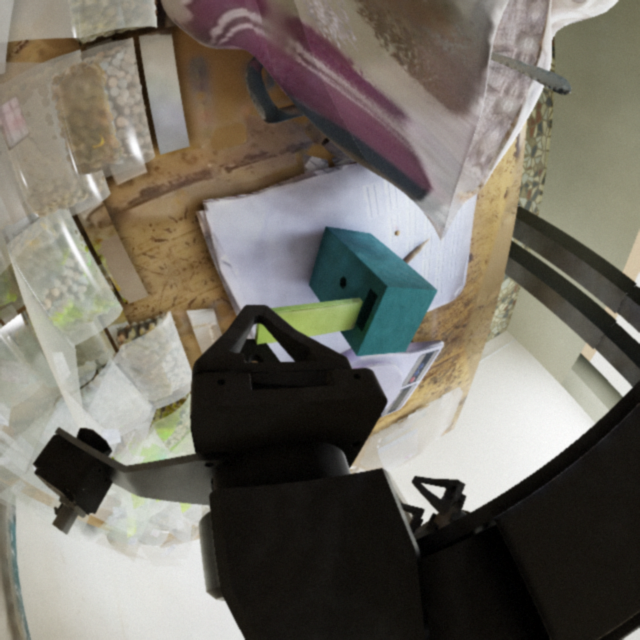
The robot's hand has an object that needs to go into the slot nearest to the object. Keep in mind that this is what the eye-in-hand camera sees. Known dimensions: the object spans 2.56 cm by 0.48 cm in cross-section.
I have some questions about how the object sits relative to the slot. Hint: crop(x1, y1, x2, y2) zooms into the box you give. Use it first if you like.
crop(230, 230, 430, 430)
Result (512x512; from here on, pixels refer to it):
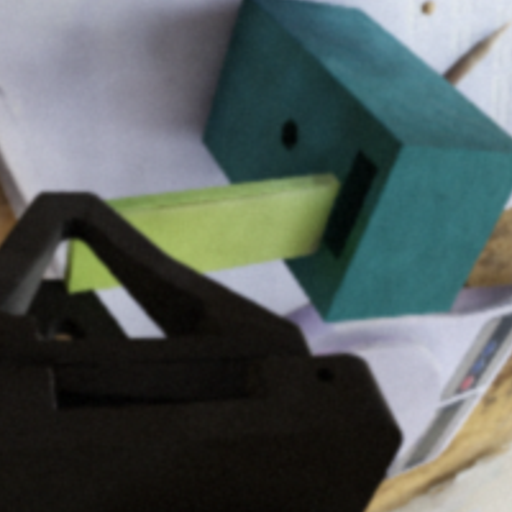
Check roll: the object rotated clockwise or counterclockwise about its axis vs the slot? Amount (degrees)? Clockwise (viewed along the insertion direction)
1 degree clockwise
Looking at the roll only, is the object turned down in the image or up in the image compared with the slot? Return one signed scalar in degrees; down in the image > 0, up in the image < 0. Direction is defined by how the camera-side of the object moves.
+1
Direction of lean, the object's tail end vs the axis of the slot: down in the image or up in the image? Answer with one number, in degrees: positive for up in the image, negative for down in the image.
-7
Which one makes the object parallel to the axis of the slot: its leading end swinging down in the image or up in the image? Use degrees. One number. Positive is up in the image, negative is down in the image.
-7
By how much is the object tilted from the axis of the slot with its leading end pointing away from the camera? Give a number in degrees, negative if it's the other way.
+1
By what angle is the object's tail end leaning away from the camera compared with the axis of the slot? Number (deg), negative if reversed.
-1
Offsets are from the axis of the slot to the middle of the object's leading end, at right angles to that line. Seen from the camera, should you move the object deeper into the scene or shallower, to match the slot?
Shallower
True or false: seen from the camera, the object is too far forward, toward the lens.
False
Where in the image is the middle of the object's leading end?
(323, 214)
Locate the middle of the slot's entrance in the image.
(348, 205)
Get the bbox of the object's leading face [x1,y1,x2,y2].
[307, 172, 340, 253]
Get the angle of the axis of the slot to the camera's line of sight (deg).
54
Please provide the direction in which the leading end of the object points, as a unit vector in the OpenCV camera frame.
[0.87, -0.13, 0.48]
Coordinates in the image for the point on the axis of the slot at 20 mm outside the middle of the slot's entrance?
(287, 205)
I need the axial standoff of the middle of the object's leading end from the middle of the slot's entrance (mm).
2.2
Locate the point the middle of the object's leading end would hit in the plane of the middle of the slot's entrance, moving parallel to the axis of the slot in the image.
(329, 214)
